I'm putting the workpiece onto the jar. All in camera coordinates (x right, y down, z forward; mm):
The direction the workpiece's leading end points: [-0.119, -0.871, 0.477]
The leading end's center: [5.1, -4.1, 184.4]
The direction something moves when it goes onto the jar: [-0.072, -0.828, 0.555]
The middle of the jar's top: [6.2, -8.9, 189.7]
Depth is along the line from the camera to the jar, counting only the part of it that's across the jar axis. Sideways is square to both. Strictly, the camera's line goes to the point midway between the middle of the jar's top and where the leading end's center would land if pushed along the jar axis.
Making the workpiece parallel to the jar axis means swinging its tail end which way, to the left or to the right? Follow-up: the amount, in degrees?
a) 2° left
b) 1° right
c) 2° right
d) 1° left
a
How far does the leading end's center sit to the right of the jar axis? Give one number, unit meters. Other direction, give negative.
-0.001
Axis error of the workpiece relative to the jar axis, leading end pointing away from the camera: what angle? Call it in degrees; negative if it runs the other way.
-5
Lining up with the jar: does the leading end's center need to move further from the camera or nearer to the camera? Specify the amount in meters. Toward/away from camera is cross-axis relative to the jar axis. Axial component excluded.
further, 0.002 m
